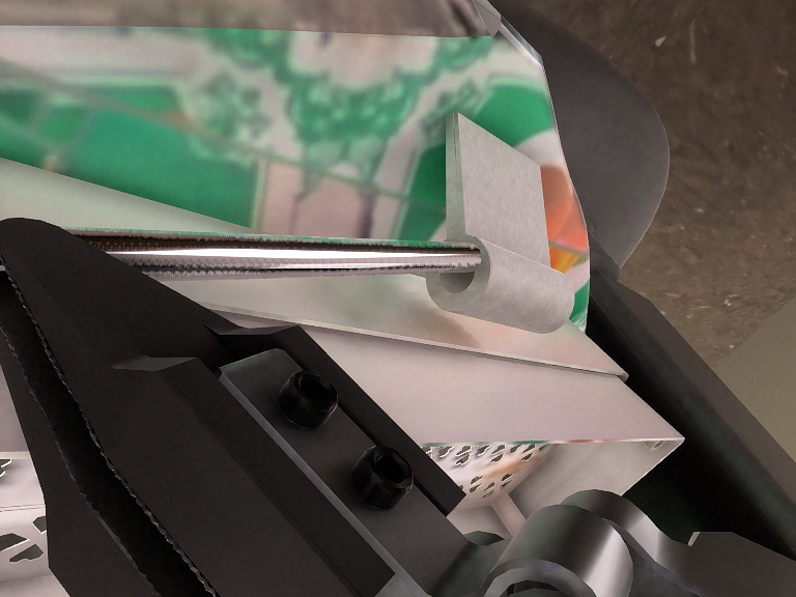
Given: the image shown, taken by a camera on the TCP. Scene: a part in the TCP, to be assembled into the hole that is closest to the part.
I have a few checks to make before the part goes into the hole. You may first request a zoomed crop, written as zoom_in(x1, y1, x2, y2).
zoom_in(390, 180, 540, 330)
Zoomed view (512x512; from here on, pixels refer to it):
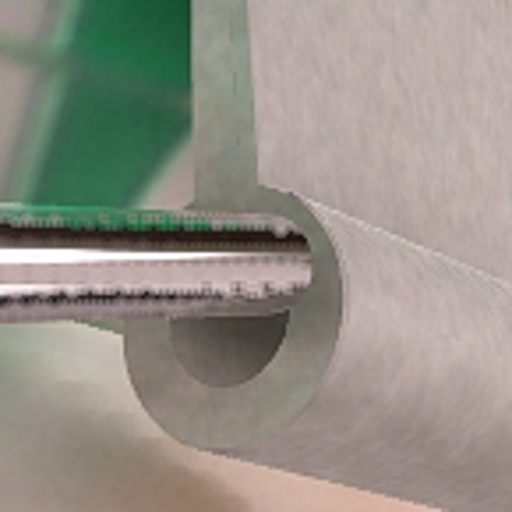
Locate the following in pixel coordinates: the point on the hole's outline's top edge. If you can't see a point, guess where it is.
[253, 246]
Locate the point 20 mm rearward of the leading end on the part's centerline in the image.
[125, 264]
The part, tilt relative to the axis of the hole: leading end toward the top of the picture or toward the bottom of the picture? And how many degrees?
10 deg up
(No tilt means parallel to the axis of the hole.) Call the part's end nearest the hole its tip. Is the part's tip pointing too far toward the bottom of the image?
No
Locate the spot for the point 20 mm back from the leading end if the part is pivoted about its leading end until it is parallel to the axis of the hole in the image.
[106, 205]
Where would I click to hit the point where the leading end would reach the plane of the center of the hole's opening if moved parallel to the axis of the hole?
[294, 274]
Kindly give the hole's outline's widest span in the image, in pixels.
145
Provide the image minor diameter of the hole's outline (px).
115
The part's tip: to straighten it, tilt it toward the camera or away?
Toward, by 9°.
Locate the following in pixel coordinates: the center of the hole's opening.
[228, 316]
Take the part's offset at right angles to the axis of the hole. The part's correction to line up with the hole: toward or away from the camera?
Away
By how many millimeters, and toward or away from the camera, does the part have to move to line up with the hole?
4.7 mm away from the camera.
